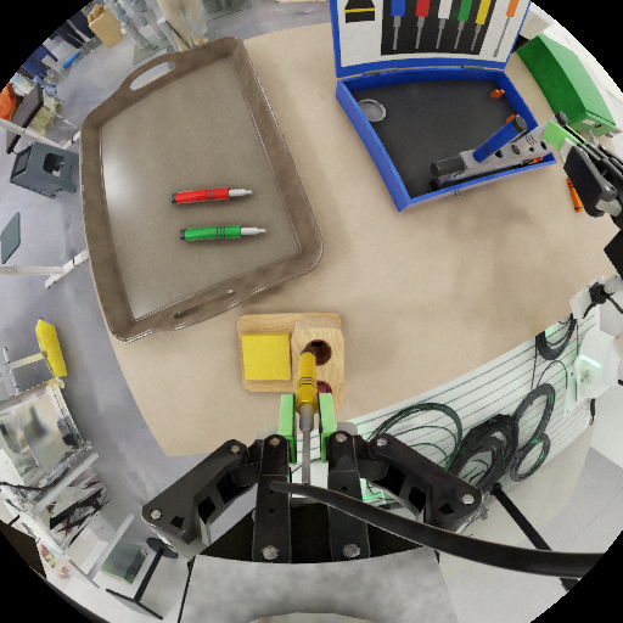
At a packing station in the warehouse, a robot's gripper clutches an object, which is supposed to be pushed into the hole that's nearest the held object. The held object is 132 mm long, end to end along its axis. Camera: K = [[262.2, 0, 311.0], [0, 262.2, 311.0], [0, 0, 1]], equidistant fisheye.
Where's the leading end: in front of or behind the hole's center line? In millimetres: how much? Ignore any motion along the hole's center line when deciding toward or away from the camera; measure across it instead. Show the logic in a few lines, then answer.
Leading end at [307, 355], hole at [317, 352]
Gap along the axis ≈ 8.5 mm
Pushed straight in, it lands at [307, 352]
Its miss has a component of 0.5 px toward the viewer
Scale that way ≈ 1.1 px/mm
Offset = 0.5 / 1.1 = 0.5 mm
Answer: 0.5 mm in front
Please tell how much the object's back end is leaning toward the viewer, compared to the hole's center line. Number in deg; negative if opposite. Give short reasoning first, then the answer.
Leading end at [307, 355]
50 mm back along its center line: [307, 387]
If it were straight, that would be at [306, 376]
The difference has a component of 10.8 px away from the viewer
At about 1.38 px/mm, that's 10.8 / 1.38 = 7.8 mm
Its back end leans asin(7.8 / 50) = 9° that way, so its leading end points toward the viewer
Answer: -9
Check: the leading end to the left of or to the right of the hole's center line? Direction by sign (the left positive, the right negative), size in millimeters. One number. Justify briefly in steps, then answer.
Leading end at [307, 355], hole at [317, 352]
Gap along the axis ≈ 8.5 mm
Pushed straight in, it lands at [307, 352]
Its miss has a component of 10.5 px to the left
Scale that way ≈ 1.15 px/mm
Offset = 10.5 / 1.15 = 9.1 mm
Answer: 9.1
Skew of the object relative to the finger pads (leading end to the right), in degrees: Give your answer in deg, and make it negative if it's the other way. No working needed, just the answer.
1
